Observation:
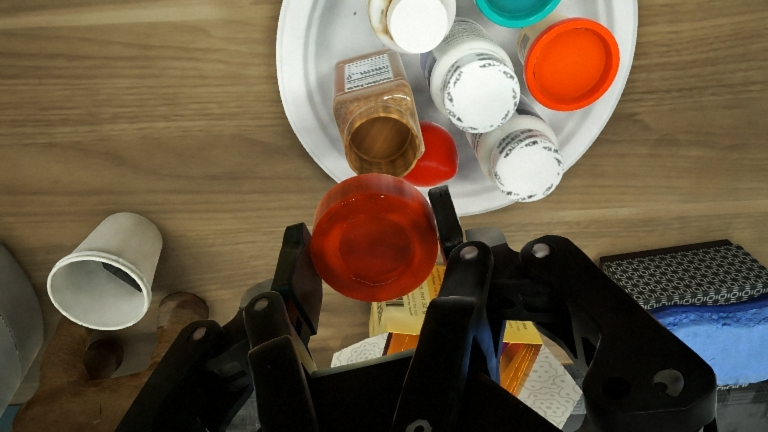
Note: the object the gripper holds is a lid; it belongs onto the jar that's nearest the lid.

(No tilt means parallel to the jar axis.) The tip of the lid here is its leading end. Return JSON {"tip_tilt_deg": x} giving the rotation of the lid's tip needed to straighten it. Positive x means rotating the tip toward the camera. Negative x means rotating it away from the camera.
{"tip_tilt_deg": 3}
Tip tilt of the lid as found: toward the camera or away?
As found, the tip is tilted 3° away from the camera.
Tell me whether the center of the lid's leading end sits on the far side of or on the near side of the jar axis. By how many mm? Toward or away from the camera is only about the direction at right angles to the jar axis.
Near side, 5.0 mm
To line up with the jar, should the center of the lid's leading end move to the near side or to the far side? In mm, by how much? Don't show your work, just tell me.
Far side, 5.0 mm
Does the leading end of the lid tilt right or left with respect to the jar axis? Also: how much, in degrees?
Right, 2°
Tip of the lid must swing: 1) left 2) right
1
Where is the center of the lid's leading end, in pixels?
(374, 228)
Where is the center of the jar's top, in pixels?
(382, 149)
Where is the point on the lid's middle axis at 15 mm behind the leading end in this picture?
(374, 251)
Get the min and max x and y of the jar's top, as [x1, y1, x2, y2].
[345, 114, 419, 183]
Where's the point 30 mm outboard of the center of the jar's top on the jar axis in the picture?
(386, 178)
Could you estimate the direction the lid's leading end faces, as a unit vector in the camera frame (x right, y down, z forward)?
[-0.02, -0.49, 0.87]
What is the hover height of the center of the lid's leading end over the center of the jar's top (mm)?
76.7 mm
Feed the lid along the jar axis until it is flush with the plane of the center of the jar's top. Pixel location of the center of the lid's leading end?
(367, 141)
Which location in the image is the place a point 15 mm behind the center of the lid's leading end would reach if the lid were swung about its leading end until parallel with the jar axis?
(376, 252)
